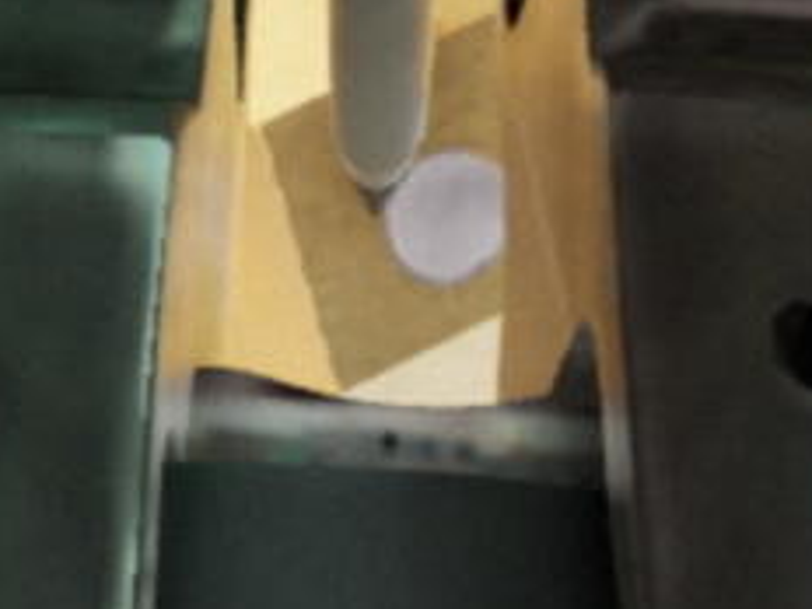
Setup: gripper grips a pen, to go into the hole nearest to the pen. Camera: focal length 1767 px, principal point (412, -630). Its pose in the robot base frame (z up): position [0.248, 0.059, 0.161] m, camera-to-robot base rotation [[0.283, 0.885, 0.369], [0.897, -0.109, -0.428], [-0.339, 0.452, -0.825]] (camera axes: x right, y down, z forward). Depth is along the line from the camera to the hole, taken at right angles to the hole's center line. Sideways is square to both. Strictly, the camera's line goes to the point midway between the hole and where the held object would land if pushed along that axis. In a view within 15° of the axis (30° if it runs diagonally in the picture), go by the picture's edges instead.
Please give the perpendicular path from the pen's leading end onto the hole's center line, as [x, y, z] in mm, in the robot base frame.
[0.5, 7.5, -1.8]
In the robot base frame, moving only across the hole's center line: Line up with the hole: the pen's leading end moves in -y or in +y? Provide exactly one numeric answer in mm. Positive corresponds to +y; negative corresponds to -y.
7.5
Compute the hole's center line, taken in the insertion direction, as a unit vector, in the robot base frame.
[0.95, -0.13, -0.30]
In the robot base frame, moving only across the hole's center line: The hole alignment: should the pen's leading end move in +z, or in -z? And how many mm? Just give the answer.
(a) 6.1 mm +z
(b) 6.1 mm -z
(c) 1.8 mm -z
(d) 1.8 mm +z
c
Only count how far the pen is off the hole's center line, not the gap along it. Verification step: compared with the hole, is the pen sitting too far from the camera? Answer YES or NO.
YES
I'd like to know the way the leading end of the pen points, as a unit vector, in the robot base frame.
[0.91, -0.38, -0.15]
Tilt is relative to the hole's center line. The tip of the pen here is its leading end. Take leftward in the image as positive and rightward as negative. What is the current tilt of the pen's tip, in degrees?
15.9°
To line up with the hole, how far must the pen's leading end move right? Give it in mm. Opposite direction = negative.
6.3
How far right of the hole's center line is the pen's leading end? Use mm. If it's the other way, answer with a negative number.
-6.3
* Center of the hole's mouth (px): (448, 214)
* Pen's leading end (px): (376, 207)
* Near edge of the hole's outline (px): (481, 266)
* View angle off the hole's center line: 25.7°
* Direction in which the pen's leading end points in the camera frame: [-0.03, 0.78, 0.62]
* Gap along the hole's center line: 3.1 mm
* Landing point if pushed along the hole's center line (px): (383, 218)
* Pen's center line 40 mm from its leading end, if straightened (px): (268, 42)
